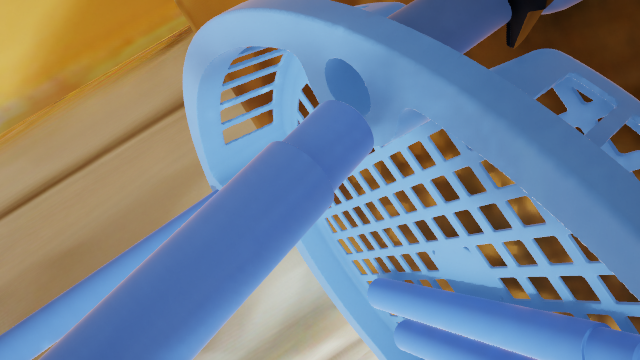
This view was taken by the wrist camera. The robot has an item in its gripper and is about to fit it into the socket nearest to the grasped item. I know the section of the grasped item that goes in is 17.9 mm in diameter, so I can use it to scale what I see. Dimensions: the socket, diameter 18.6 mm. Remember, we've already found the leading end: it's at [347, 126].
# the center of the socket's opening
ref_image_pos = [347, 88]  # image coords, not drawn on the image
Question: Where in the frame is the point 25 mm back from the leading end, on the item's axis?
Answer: [286, 188]
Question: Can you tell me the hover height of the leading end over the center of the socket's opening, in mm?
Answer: 11
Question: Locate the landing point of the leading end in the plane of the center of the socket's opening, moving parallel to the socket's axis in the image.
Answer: [377, 105]
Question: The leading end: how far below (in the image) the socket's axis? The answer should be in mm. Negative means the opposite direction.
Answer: 9
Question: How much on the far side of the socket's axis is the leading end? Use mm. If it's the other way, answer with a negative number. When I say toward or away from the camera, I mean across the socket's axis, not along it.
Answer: -8
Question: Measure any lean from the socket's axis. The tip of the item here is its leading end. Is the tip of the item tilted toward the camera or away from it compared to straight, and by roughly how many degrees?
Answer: Away from the camera, 7°
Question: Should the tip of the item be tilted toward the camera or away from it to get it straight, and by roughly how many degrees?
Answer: Toward the camera, 7°
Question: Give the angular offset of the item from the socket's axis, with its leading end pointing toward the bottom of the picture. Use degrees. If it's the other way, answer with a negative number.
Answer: -9
